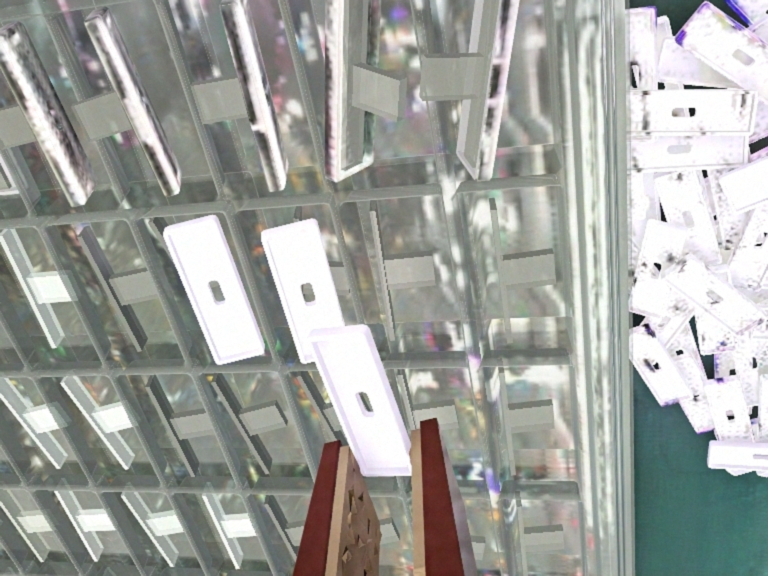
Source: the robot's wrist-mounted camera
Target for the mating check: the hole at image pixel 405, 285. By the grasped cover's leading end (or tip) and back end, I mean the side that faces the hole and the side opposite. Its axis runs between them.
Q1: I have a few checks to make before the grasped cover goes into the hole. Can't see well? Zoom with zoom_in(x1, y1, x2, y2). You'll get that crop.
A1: zoom_in(160, 130, 600, 570)
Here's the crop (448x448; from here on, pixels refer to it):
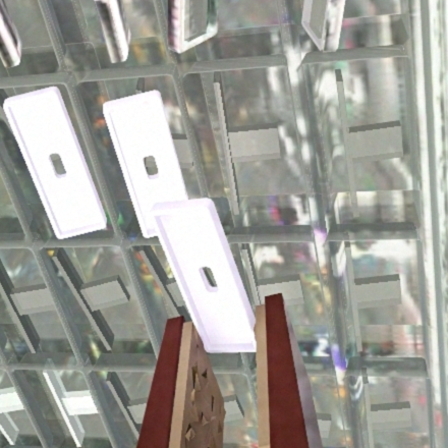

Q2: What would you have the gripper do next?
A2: Swing the grasped cover's back end 4° right, pivoting on its leading end. Twist it 6° clockwise, as seen from its back end. Move the grasped cover 12 mm closer to the camera. Then guide it straight in.

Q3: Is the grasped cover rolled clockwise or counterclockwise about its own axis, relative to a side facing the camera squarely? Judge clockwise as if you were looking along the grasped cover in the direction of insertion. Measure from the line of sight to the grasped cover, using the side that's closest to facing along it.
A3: Counterclockwise

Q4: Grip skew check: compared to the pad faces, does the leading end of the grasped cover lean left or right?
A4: Right

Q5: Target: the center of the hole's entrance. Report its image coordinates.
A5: (249, 158)

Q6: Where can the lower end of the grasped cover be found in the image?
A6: (211, 274)

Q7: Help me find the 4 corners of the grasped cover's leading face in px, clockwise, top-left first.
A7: (152, 201), (212, 195), (264, 341), (209, 342)

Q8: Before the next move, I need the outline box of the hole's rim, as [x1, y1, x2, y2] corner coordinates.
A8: [179, 66, 313, 236]

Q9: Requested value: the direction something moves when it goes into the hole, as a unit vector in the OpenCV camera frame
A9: [0.18, -0.57, 0.80]

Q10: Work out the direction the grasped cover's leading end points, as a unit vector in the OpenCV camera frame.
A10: [0.25, -0.55, 0.80]

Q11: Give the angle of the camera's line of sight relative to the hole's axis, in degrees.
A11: 36

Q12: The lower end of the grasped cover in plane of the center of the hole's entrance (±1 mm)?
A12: No

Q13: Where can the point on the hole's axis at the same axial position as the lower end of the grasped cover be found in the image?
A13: (229, 230)

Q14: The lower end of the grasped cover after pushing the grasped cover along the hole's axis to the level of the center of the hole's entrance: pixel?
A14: (232, 201)
